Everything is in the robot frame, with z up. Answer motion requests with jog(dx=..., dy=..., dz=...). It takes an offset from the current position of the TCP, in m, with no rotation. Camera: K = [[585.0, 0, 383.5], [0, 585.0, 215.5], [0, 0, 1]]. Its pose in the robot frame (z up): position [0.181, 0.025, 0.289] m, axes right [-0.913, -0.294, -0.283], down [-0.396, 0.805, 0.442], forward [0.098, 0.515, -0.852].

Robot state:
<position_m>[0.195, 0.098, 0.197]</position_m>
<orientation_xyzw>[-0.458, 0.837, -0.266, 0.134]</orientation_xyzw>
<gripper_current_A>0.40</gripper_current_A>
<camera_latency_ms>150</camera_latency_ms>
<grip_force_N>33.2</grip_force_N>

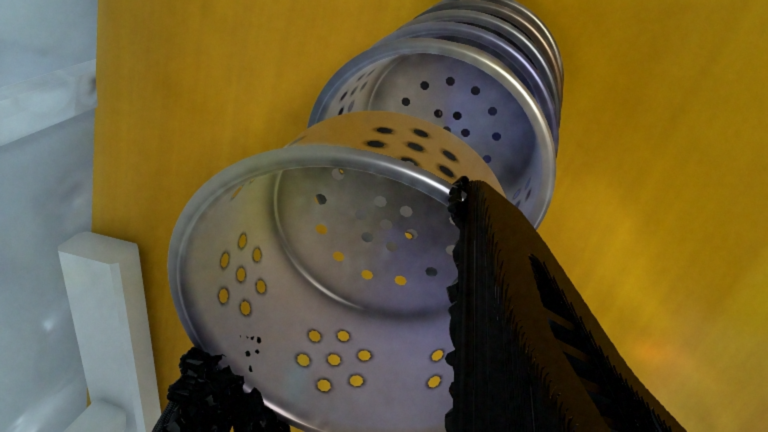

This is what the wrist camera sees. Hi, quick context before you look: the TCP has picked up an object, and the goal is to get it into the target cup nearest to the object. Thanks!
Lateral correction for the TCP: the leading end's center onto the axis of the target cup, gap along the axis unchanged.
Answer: jog(dx=-0.001, dy=0.000, dz=0.000)

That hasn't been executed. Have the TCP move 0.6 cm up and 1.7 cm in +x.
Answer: jog(dx=0.017, dy=0.000, dz=0.006)
